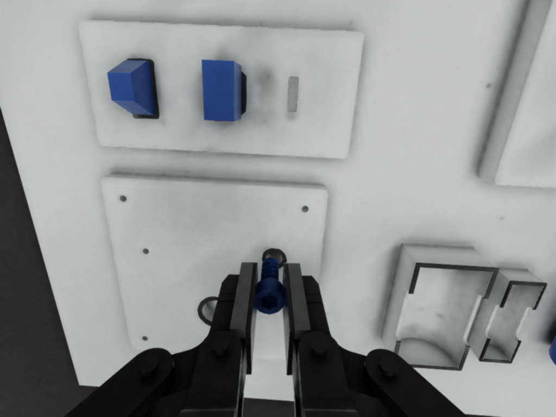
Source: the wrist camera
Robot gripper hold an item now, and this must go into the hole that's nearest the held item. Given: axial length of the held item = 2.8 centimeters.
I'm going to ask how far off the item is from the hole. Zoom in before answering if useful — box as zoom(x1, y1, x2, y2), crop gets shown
zoom(210, 230, 310, 330)
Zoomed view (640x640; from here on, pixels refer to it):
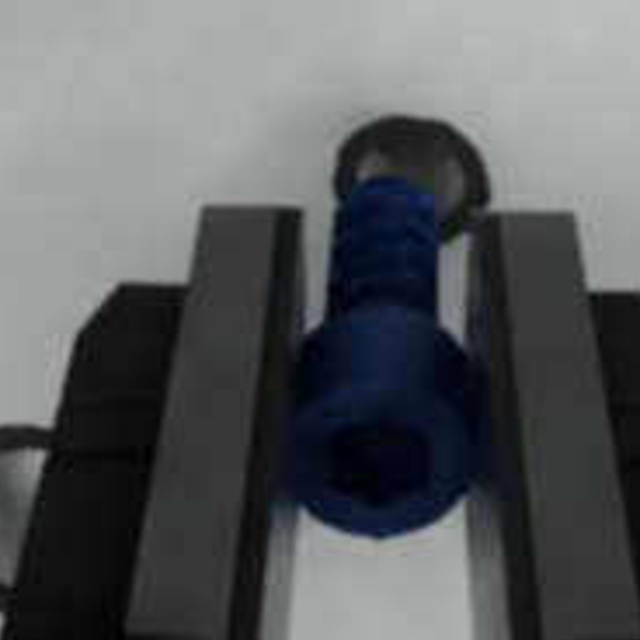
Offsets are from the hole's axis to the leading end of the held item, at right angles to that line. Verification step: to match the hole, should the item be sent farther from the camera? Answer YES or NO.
YES
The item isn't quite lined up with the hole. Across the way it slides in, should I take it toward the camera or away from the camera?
away
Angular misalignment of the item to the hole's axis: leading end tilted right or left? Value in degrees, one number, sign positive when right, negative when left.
-3.5
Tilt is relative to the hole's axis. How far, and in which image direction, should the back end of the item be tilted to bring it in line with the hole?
3.5° to the left
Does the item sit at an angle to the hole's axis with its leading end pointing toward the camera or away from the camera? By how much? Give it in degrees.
0.9 deg toward
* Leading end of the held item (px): [385, 216]
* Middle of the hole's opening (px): [410, 184]
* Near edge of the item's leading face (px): [391, 171]
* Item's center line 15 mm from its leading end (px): [383, 334]
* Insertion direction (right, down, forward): [0.04, -0.36, 0.93]
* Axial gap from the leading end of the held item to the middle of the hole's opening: 8 mm
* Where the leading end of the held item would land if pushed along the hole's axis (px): [392, 166]
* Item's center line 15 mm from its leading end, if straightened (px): [371, 330]
